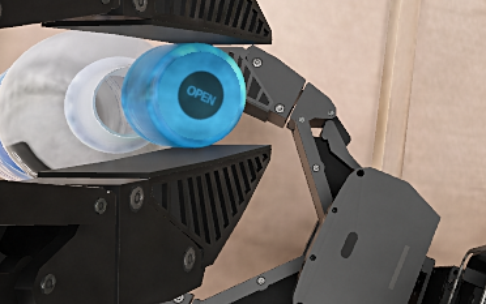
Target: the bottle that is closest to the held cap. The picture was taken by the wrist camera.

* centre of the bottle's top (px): [131, 101]
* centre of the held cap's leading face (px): [172, 94]
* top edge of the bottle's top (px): [134, 63]
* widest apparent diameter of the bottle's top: 82 px
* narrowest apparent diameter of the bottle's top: 76 px
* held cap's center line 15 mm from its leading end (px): [197, 95]
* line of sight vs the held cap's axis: 26°
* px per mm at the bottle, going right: 3.3
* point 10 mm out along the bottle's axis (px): [140, 99]
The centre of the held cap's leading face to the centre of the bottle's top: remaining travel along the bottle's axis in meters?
Hard to tell when looking along the axis: probably 0.0130 to 0.0390 m. A look from the side would settle it.
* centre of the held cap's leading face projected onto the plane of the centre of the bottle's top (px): [148, 100]
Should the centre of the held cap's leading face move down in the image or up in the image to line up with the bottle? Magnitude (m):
down, 0.0007 m
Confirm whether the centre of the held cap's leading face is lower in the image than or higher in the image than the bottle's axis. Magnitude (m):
higher, 0.0007 m
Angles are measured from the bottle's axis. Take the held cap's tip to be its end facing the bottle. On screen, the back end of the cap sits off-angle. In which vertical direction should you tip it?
Up
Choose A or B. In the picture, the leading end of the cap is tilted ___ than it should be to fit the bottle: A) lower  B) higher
B
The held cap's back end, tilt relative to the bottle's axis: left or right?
right
